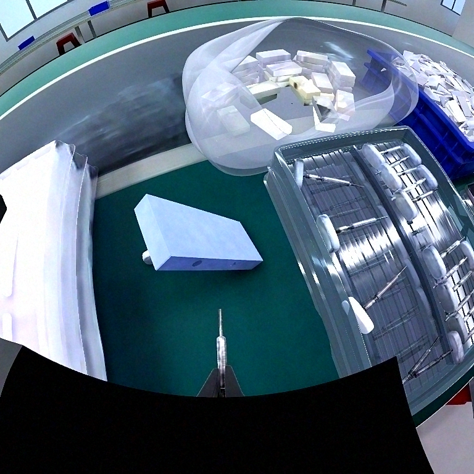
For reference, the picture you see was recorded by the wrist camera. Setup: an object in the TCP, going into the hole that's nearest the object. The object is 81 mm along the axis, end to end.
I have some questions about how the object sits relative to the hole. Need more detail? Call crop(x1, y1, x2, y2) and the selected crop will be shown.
crop(150, 210, 300, 360)
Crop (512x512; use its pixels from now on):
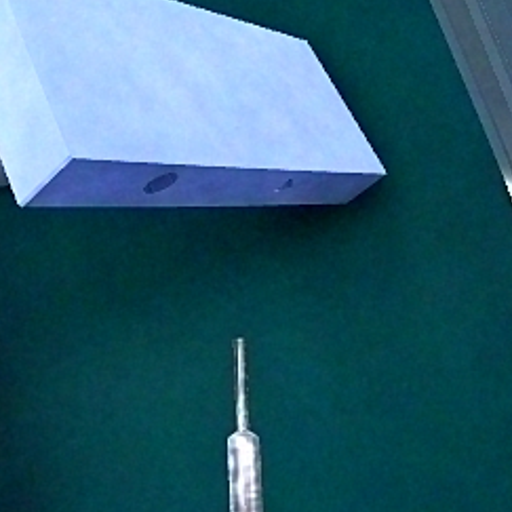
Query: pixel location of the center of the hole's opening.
[161, 183]
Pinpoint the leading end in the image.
[239, 337]
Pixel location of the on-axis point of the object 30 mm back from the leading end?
[246, 496]
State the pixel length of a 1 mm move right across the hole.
5.0
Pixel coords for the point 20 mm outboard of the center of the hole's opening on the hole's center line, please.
[203, 270]
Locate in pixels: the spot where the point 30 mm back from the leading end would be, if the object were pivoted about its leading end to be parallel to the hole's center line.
[314, 478]
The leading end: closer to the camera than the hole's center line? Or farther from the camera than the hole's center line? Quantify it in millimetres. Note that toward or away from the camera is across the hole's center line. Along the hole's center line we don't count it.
0 mm
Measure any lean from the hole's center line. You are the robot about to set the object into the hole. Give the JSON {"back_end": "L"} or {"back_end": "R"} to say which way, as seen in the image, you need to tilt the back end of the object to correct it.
{"back_end": "R"}
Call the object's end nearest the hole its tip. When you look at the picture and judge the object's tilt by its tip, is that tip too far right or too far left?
The tip is too far right.
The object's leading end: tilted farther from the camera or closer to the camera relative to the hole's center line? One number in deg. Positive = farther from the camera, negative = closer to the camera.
2
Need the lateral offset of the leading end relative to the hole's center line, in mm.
0 mm
